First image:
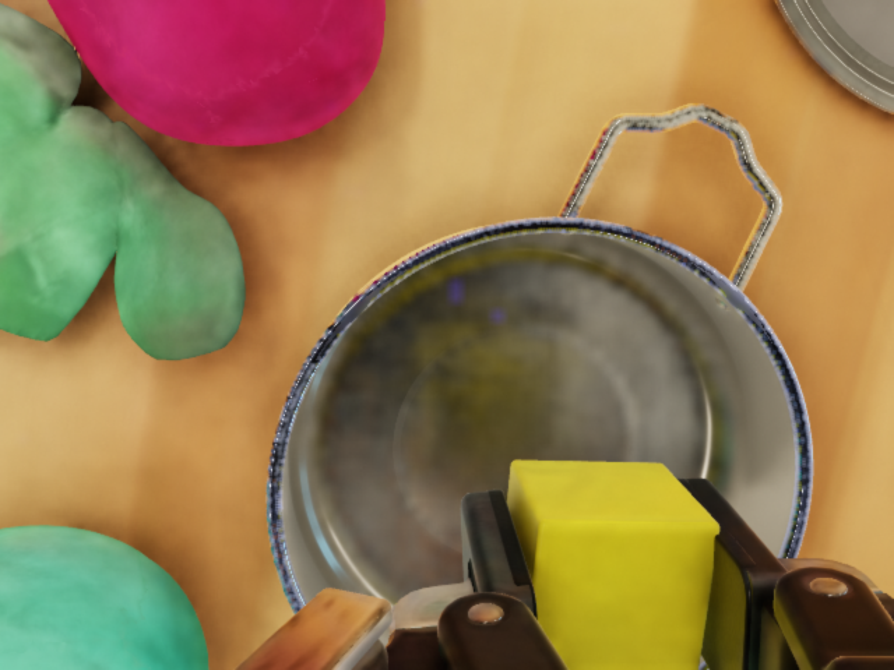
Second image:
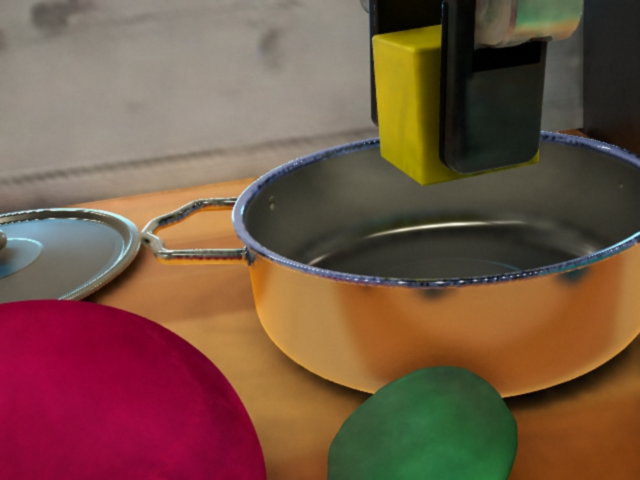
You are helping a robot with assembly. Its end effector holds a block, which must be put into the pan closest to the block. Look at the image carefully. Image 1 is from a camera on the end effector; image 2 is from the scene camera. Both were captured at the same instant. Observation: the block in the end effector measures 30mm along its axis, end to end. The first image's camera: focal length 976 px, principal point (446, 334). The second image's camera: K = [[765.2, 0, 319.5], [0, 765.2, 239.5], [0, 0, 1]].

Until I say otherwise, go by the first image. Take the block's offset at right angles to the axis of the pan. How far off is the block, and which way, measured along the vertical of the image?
6 mm toward the bottom

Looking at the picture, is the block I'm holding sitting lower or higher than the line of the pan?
lower

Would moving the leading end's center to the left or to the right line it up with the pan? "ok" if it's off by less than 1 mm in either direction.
Left

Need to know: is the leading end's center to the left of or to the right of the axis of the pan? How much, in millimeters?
Right, 4 mm
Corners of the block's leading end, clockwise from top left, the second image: (380, 157), (486, 137), (540, 164), (419, 188)
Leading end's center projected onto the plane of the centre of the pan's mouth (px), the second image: (456, 176)
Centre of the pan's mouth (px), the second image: (442, 186)
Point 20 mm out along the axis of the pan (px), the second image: (438, 102)
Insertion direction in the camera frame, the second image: [0.10, 0.92, 0.39]
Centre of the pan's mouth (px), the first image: (549, 497)
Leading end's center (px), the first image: (578, 537)

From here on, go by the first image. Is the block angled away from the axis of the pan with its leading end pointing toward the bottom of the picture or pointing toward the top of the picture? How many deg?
Down, 1 degree
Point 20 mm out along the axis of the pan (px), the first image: (577, 542)
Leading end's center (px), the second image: (456, 160)
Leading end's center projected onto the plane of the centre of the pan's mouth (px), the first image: (572, 529)
